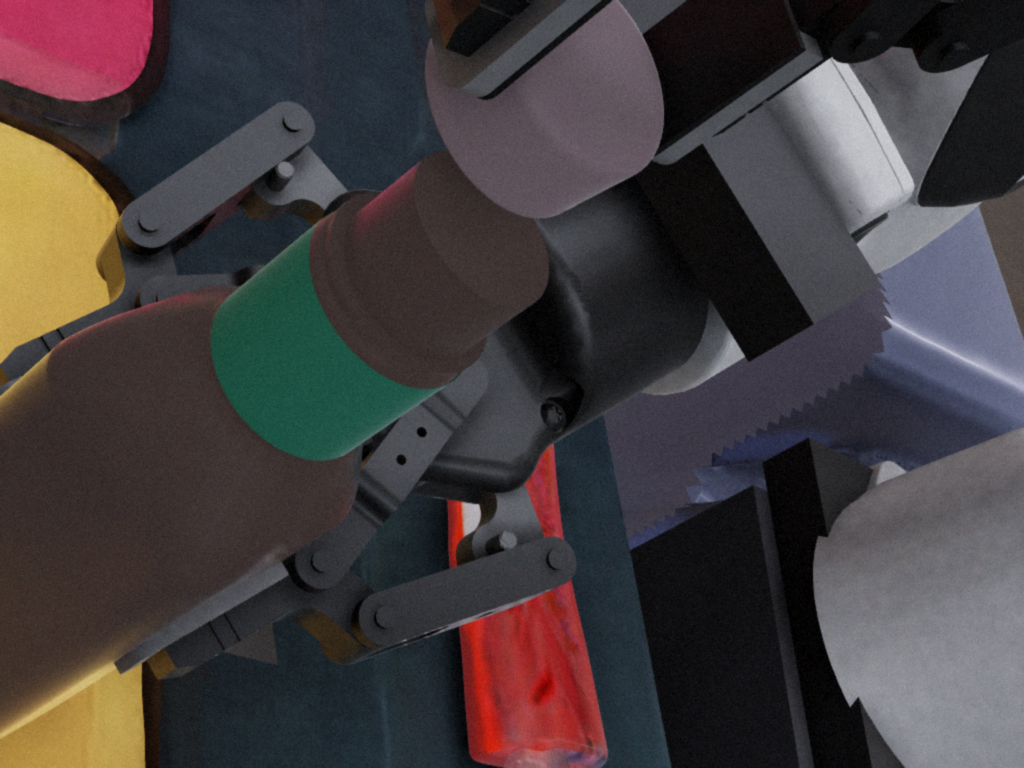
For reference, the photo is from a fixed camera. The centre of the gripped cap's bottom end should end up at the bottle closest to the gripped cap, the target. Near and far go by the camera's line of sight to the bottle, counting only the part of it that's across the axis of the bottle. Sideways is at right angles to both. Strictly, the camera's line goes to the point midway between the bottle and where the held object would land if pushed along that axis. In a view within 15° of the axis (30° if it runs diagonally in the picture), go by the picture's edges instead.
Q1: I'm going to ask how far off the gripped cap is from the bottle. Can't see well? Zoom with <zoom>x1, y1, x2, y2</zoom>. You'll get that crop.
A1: <zoom>260, 0, 710, 450</zoom>
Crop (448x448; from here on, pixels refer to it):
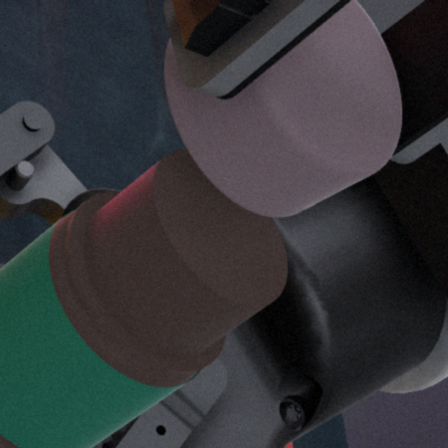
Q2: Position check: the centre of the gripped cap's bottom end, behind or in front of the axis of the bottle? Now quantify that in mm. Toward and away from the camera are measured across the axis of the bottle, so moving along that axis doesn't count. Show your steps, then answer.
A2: Leading end at (246,112), bottle at (223,226)
Gap along the axis ≈ 11.2 mm
Pushed straight on, it lands at (204,146)
Its miss has a component of 34.0 px away from the viewer
Scale that way ≈ 3.11 px/mm
Offset = 34.0 / 3.11 = 10.9 mm
Answer: 10.9 mm behind
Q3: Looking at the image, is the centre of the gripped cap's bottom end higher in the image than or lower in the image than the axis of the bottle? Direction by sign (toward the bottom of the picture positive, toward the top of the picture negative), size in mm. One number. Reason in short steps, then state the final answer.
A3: Leading end at (246,112), bottle at (223,226)
Gap along the axis ≈ 11.2 mm
Pushed straight on, it lands at (204,146)
Its miss has a component of 74.1 px toward the top of the picture
Scale that way ≈ 5.68 px/mm
Offset = 74.1 / 5.68 = 13.0 mm
Answer: -13.0
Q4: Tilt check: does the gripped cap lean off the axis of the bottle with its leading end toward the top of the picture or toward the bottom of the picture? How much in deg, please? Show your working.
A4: Leading end at (246,112)
20 mm back along its center line: (330,65)
If it were straight, that would be at (326,47)
The difference has a component of 16.6 px toward the bottom of the picture
At about 6.03 px/mm, that's 16.6 / 6.03 = 2.8 mm
Its tail end leans asin(2.8 / 20) = 8° that way, so its leading end points toward the top of the picture
Answer: 8 degrees up
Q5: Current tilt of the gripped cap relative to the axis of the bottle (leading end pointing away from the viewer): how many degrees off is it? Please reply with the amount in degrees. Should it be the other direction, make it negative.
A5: 6
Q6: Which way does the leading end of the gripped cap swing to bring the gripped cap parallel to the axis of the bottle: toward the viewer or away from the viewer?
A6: toward
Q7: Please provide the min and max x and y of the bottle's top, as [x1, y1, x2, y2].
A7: [154, 149, 289, 305]
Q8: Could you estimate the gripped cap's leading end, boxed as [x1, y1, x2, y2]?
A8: [162, 8, 323, 218]
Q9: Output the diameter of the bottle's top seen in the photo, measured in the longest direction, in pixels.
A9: 181
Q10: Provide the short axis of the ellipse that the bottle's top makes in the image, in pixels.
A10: 100
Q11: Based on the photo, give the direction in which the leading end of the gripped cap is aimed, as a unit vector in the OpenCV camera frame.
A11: [-0.70, 0.28, 0.66]
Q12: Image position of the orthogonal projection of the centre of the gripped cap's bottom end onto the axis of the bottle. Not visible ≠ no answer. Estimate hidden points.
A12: (266,193)
